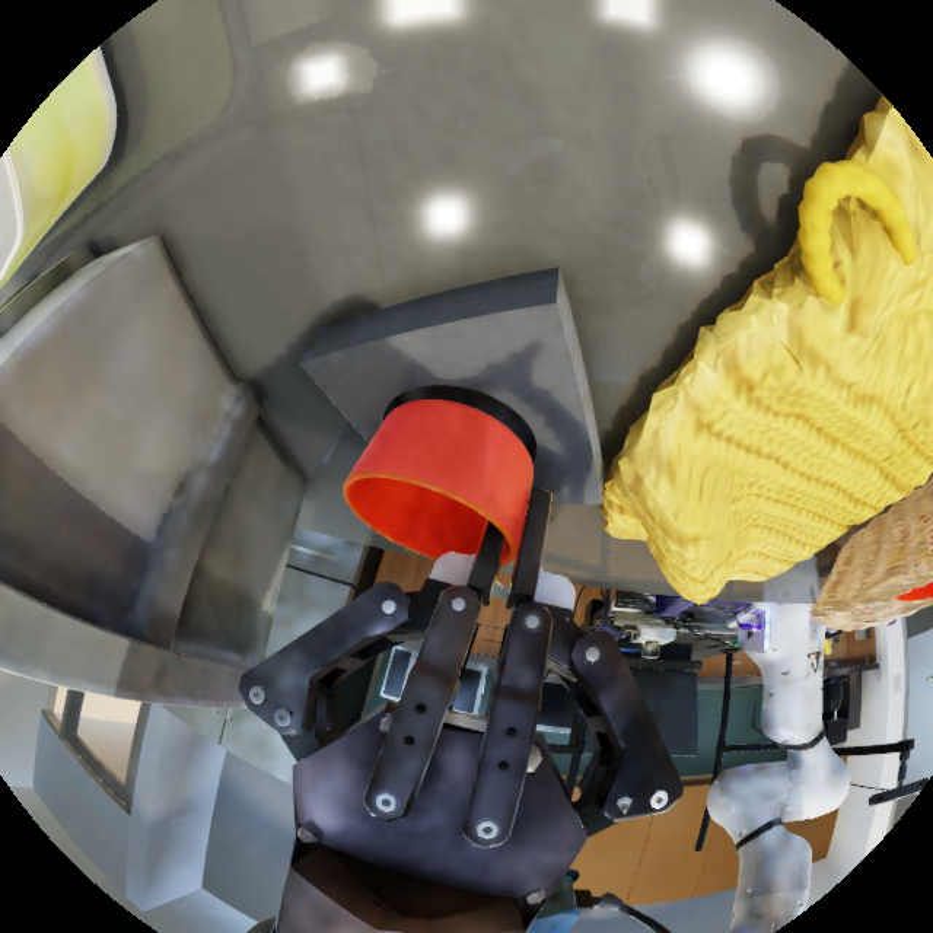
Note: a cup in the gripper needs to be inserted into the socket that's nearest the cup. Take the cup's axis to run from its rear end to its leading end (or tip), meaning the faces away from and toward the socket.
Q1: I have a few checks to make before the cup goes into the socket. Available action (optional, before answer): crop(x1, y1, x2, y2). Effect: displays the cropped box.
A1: crop(330, 260, 610, 540)
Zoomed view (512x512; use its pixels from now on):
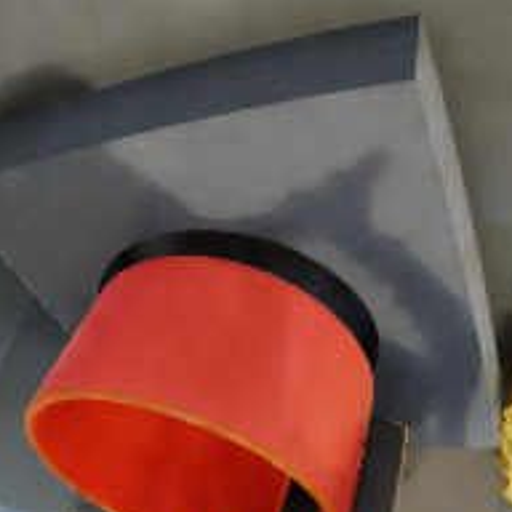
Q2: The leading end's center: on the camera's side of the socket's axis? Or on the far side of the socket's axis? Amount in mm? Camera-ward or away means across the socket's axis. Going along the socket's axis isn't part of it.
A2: camera's side, 8 mm
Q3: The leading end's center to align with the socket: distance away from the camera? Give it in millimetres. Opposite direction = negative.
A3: 8
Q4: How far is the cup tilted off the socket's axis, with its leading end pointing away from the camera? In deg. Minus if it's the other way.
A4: 0
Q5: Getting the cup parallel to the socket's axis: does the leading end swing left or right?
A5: left
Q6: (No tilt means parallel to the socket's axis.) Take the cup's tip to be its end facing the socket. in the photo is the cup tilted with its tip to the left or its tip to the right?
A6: right
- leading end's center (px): (234, 353)
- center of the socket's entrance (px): (234, 333)
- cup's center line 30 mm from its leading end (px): (181, 480)
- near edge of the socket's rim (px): (261, 237)
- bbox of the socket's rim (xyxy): [98, 230, 379, 409]
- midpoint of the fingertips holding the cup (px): (351, 441)
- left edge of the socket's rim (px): (95, 294)
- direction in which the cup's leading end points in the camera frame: [0.31, -0.79, 0.52]
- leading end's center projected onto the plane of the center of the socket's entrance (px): (244, 315)
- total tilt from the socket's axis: 6 degrees
